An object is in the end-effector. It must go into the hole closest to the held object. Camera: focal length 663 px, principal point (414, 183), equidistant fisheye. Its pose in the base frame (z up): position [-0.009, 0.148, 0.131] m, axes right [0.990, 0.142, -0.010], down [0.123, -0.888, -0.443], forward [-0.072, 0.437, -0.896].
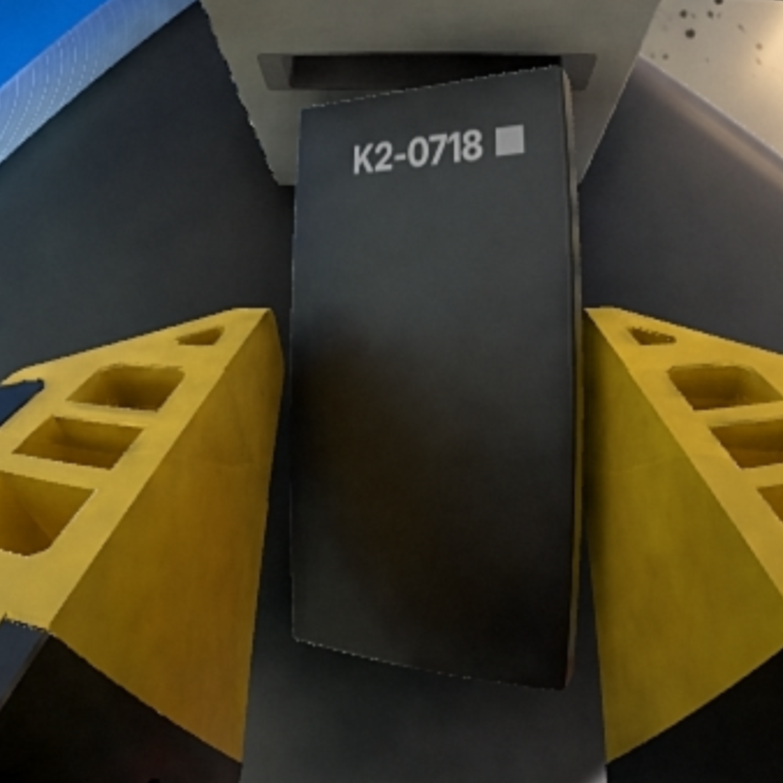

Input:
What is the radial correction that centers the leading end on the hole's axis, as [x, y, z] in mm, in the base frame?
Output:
[0.1, 0.0, -2.6]
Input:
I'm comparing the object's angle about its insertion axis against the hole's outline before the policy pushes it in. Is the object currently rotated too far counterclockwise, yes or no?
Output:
Yes.
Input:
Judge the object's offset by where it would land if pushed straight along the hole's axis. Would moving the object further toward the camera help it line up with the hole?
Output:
No
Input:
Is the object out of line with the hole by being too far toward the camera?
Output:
Yes
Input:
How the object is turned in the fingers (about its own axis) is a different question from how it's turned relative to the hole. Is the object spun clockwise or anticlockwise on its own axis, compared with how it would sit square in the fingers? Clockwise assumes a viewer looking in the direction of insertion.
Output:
anticlockwise
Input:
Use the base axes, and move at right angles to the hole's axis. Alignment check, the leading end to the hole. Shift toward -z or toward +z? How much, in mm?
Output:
-z, 2.6 mm
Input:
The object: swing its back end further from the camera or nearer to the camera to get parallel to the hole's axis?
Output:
nearer
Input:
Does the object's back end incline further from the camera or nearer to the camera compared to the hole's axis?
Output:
further
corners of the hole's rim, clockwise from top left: (279, 55), (574, 56), (564, 88), (289, 88)
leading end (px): (427, 92)
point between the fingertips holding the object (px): (426, 339)
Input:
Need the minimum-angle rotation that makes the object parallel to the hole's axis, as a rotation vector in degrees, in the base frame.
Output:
[-12, -2, 0]
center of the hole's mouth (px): (427, 71)
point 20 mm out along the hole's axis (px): (427, 179)
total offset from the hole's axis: 2.6 mm
